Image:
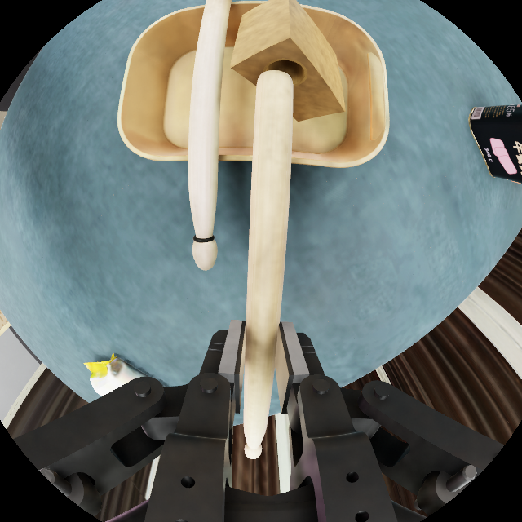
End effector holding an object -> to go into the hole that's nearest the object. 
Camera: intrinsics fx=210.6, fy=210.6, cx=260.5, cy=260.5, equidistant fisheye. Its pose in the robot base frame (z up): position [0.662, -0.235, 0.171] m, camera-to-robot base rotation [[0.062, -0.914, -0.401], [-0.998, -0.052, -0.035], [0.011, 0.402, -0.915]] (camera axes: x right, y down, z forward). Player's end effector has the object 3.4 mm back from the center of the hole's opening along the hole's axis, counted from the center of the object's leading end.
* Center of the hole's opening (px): [285, 73]
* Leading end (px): [275, 76]
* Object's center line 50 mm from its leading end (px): [270, 180]
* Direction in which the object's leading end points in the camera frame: [0.05, -0.97, -0.22]
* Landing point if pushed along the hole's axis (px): [275, 72]

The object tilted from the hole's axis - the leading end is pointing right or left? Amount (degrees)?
0 degrees

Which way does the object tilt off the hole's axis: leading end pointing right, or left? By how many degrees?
0 degrees

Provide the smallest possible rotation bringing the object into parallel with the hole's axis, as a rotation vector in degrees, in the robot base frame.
[0, 8, 0]

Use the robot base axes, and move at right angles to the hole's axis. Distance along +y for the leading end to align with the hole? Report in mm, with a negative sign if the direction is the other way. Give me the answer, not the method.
-4.5

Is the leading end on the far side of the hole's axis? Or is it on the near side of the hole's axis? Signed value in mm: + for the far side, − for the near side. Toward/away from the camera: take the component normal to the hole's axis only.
-0.8

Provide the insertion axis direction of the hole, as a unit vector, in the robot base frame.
[0.95, 0.00, -0.33]

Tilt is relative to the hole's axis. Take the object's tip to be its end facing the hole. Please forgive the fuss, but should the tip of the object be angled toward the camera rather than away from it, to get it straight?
No

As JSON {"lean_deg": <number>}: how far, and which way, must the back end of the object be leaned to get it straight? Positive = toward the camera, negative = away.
{"lean_deg": 8}

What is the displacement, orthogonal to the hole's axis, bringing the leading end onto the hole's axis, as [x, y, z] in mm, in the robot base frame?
[-0.1, -4.5, -0.3]
